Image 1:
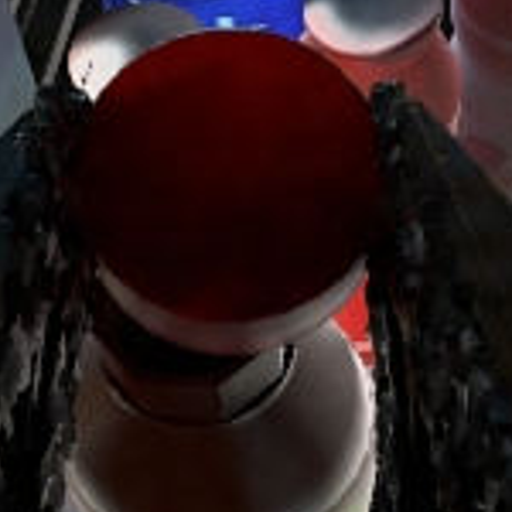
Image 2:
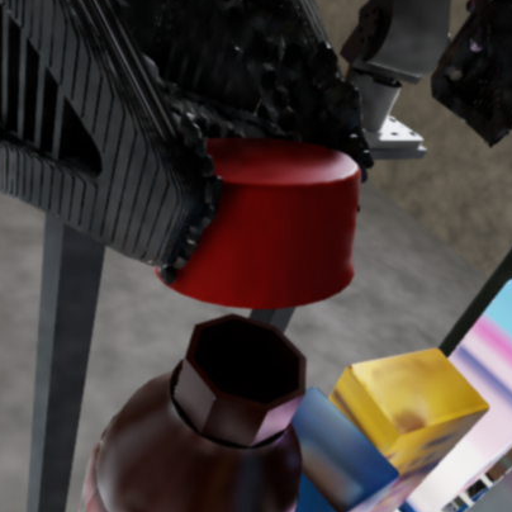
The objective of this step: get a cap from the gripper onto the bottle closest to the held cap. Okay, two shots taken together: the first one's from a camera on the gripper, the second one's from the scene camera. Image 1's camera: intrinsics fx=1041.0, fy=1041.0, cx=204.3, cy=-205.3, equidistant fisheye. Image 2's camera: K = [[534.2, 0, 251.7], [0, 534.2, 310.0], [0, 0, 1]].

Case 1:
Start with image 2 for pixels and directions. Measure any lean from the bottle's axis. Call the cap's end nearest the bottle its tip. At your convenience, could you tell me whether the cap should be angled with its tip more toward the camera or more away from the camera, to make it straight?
Away

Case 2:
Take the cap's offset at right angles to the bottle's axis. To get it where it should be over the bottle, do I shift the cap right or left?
right

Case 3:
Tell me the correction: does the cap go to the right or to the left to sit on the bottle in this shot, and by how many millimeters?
To the right, 5.7 millimeters

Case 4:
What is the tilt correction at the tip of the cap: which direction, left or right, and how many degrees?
Left, 17°

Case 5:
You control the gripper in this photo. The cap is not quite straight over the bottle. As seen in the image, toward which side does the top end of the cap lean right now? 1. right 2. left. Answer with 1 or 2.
2

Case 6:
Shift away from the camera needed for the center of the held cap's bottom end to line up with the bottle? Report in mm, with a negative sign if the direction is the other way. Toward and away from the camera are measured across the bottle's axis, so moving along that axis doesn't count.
5.1

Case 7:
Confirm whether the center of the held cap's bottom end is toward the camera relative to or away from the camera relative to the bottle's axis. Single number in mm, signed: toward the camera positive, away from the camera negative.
5.1
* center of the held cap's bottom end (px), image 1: (232, 209)
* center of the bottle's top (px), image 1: (186, 300)
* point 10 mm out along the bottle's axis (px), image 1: (177, 261)
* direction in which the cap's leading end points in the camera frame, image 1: [0.04, 0.61, 0.79]
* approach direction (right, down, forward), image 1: [0.09, 0.82, 0.56]
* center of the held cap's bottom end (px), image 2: (253, 261)
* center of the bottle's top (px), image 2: (250, 359)
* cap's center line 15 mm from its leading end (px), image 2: (258, 163)
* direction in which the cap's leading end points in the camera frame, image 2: [-0.04, 0.88, 0.48]
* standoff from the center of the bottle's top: 24.1 mm
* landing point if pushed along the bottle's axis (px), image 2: (214, 365)
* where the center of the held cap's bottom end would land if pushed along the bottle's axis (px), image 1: (246, 312)
